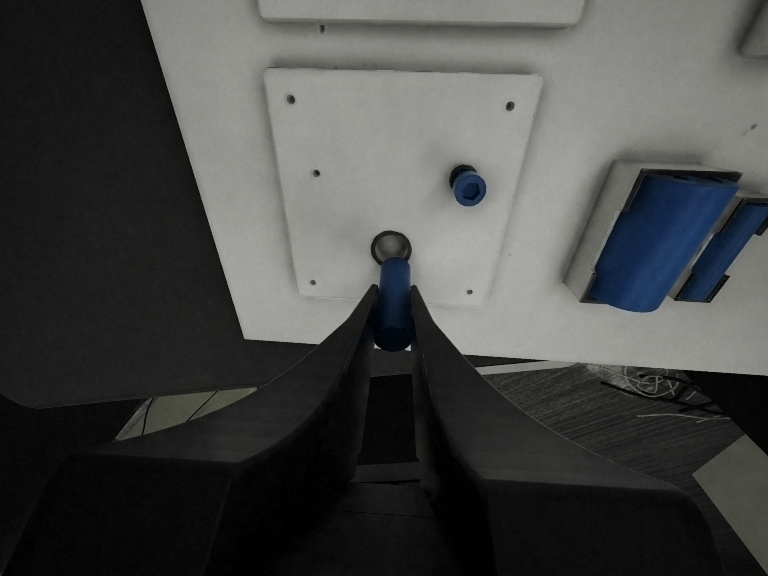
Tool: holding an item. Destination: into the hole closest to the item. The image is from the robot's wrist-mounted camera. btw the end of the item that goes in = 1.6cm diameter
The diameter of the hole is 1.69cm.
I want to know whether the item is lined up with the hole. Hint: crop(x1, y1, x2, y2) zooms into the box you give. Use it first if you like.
crop(310, 180, 490, 360)
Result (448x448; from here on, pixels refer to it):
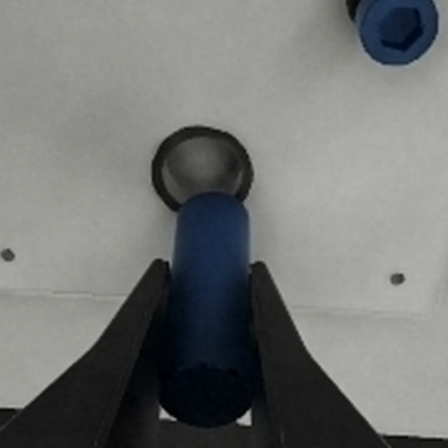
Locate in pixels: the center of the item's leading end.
(213, 221)
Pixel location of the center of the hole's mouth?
(202, 175)
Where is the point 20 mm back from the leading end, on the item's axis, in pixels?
(209, 280)
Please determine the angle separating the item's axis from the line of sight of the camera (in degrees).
35.3°
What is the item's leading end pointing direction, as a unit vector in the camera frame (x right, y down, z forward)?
[0.07, -0.63, 0.77]
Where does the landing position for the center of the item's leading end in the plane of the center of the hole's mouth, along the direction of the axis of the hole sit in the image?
(213, 213)
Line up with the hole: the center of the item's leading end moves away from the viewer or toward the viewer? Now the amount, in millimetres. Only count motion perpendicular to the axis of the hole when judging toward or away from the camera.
Toward, 8.9 mm
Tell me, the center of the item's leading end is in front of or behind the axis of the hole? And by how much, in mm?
Behind, 8.9 mm
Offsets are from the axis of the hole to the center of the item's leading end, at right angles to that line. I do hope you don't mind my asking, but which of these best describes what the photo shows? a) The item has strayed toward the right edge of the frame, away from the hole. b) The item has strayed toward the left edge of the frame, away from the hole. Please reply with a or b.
a
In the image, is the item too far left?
No
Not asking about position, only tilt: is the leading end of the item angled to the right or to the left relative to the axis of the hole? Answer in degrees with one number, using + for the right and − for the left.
-0.7
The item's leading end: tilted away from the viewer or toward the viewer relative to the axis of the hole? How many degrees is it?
Toward, 6.5°
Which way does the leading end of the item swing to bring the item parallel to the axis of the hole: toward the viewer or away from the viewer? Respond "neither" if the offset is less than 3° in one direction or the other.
Away
